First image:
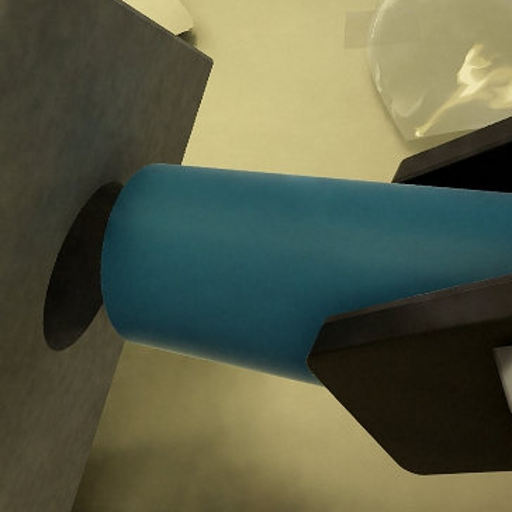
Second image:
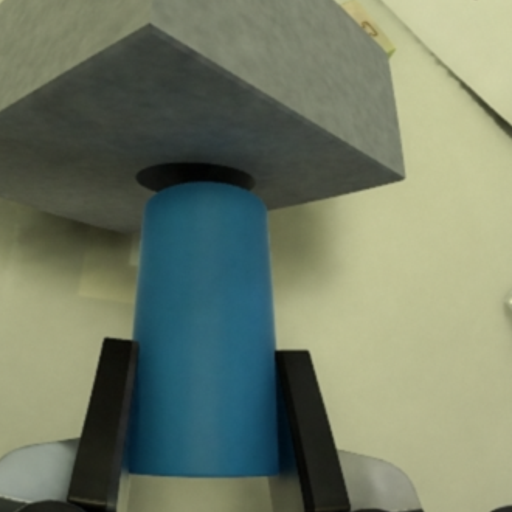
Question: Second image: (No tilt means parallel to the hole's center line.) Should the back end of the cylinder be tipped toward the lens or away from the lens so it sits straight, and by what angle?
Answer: Away from the lens, 16.5°
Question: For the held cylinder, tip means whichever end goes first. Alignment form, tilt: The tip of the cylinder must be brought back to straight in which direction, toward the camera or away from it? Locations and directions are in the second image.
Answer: The tip must be brought back 16.5° toward the camera.
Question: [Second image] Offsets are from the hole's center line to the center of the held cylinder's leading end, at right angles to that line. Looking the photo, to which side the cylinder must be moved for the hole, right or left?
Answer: Left
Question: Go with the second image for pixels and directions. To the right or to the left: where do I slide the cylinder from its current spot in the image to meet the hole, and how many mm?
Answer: To the left, 2.7 mm
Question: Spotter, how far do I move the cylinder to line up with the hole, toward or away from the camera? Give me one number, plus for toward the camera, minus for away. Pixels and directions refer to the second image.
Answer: -5.9 mm
